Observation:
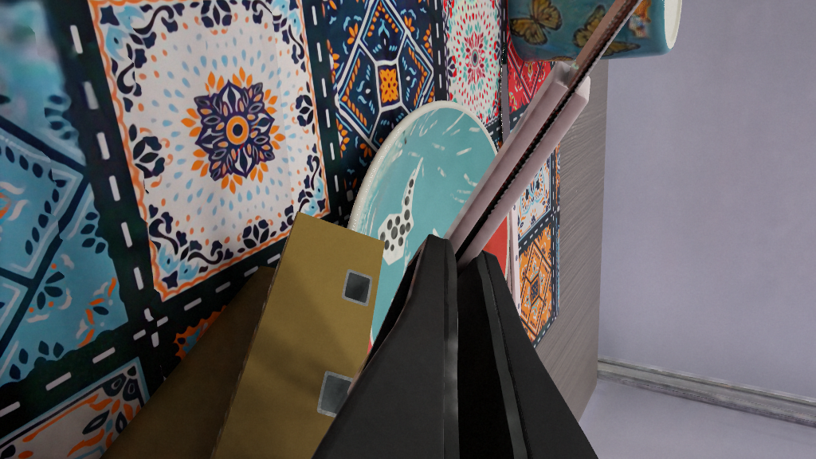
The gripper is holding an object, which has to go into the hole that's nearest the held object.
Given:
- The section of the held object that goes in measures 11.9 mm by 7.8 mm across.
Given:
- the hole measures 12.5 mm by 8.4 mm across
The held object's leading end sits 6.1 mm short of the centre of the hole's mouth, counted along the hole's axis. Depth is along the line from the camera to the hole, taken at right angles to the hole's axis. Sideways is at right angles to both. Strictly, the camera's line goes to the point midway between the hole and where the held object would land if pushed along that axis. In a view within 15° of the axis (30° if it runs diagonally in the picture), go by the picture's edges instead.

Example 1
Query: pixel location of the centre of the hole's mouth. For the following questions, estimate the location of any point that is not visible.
(336, 395)
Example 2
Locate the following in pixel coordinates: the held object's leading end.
(361, 390)
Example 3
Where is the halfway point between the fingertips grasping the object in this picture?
(435, 281)
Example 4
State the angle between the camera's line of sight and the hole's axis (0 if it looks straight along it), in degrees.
34.7
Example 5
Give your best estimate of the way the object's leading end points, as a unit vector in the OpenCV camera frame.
[-0.39, 0.68, 0.62]
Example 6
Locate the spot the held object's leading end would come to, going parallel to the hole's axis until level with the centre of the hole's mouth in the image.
(354, 400)
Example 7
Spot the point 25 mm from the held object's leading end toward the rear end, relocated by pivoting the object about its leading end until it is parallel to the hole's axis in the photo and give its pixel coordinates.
(390, 344)
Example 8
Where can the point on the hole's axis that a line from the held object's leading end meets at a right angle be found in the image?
(342, 384)
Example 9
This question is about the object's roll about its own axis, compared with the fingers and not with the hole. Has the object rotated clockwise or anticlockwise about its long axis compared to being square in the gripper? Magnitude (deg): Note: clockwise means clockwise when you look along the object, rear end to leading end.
13.7° clockwise
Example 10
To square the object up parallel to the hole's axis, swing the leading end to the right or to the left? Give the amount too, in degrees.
1.3° right
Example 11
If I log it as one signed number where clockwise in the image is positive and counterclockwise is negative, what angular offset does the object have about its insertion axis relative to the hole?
12.2°
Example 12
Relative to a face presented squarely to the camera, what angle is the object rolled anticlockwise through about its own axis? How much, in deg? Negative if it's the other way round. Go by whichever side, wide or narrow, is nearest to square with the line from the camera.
9.2
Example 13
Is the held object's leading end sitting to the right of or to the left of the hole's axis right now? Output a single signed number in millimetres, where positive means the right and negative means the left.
6
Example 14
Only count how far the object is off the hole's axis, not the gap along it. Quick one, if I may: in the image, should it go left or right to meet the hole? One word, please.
left
